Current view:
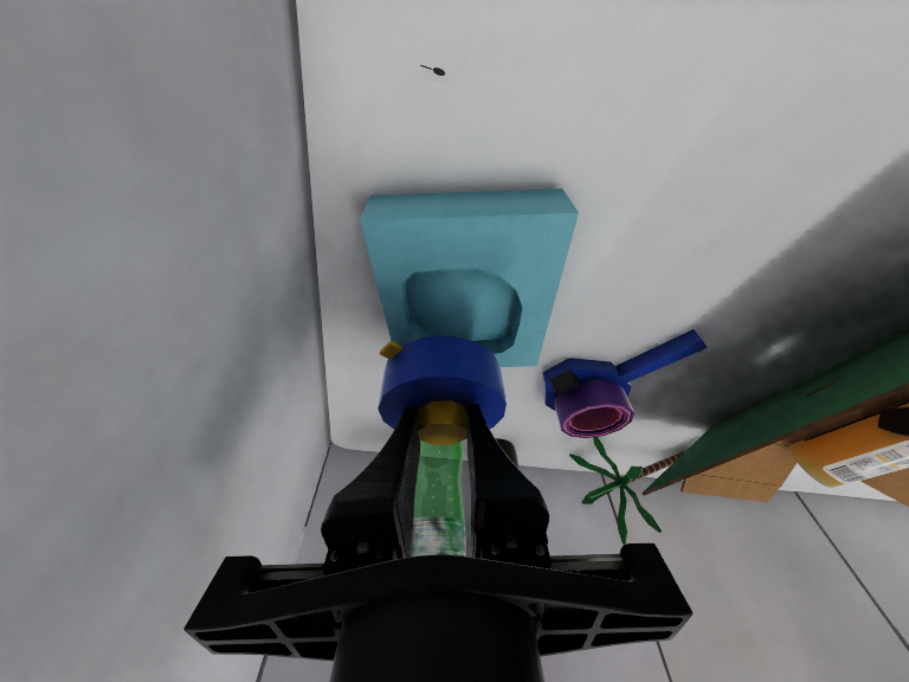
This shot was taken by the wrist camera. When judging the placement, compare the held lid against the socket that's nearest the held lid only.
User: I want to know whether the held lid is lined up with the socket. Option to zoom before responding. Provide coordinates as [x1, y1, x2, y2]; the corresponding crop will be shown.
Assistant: [310, 180, 590, 460]
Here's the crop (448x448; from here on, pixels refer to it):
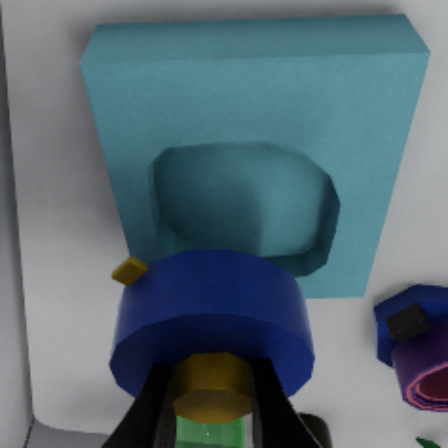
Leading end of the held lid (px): (213, 311)
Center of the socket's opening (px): (245, 220)
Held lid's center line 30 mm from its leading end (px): (212, 381)
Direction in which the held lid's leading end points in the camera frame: [-0.02, -0.74, 0.67]
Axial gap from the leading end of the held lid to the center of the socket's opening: 26 mm
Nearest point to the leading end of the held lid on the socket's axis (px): (247, 270)
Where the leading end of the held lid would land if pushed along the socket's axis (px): (214, 261)
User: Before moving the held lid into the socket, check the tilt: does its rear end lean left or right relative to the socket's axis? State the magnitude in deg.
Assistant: Right, 1°
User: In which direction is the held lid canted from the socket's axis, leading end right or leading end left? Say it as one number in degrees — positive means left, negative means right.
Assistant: 1
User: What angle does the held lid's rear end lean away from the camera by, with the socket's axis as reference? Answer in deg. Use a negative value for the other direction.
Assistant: 1
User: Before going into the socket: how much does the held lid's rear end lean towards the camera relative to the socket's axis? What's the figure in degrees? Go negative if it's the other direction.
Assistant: -1
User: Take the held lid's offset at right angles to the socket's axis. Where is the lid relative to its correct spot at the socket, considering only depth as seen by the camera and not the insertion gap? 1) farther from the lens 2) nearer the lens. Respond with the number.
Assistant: 1
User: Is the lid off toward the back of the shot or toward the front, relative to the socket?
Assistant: Toward the back
